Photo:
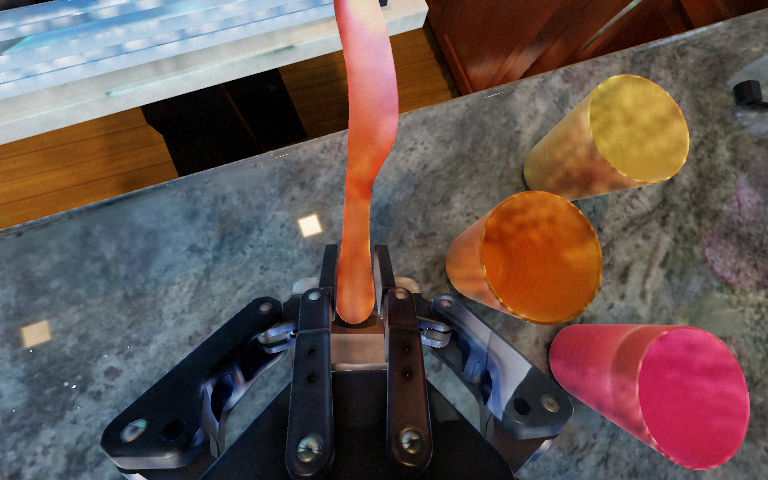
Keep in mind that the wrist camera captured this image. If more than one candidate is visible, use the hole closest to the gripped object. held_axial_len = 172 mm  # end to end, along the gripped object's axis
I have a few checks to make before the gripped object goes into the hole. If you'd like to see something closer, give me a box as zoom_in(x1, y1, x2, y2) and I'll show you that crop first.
zoom_in(220, 200, 390, 370)
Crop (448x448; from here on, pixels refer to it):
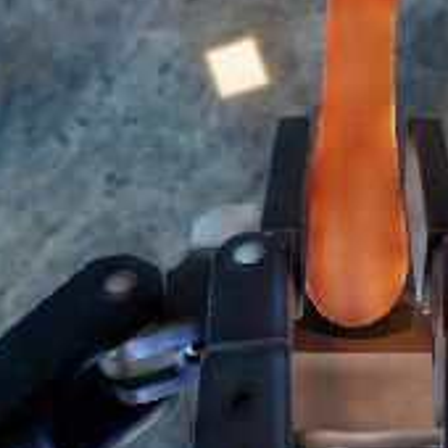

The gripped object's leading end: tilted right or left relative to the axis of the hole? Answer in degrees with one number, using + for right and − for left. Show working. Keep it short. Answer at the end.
Leading end at (352, 317)
50 mm back along its center line: (362, 140)
If it were straight, that would be at (365, 131)
The difference has a component of 3.0 px left
At about 4.66 px/mm, that's 3.0 / 4.66 = 0.6 mm
Its tail end leans asin(0.6 / 50) = 1° that way, so its leading end points right
So: 1

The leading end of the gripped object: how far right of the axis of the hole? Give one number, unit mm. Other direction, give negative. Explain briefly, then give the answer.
Leading end at (352, 317), hole at (355, 320)
Gap along the axis ≈ 1.0 mm
Pushed straight in, it lands at (352, 320)
Its miss has a component of 3.3 px left
Scale that way ≈ 4.11 px/mm
Offset = 3.3 / 4.11 = 0.8 mm
So: -0.8

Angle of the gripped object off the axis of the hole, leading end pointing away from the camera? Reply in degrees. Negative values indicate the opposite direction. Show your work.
Leading end at (352, 317)
50 mm back along its center line: (362, 140)
If it were straight, that would be at (365, 131)
The difference has a component of 8.0 px towards the camera
At about 2.01 px/mm, that's 8.0 / 2.01 = 4.0 mm
Its tail end leans asin(4.0 / 50) = 5° that way, so its leading end points away from the camera
So: 5

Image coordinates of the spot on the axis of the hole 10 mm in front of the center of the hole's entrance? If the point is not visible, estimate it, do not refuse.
(357, 286)

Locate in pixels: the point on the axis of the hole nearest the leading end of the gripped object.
(355, 317)

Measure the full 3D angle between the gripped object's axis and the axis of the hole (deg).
5°
